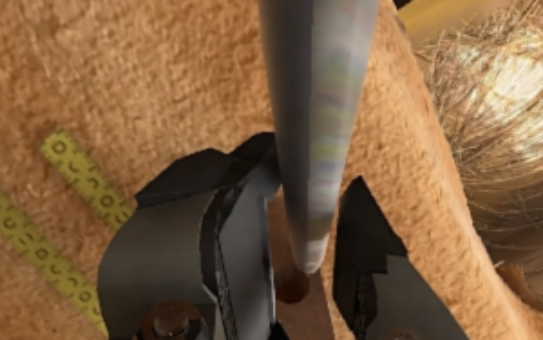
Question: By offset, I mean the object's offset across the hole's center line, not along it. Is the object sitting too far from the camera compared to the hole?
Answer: Yes
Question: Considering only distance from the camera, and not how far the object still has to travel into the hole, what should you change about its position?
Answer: Move it closer to the camera
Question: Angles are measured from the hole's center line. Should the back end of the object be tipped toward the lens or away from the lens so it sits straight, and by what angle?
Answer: Away from the lens, 17.9°
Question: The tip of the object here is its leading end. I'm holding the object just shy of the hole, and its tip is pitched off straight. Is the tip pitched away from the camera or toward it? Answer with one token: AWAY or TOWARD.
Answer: AWAY
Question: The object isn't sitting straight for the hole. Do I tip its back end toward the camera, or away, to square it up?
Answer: Away
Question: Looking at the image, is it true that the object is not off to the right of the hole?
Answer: No
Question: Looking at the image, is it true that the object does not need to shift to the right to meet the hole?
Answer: Yes
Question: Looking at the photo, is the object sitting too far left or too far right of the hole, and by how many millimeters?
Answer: Too far right, 7.7 mm
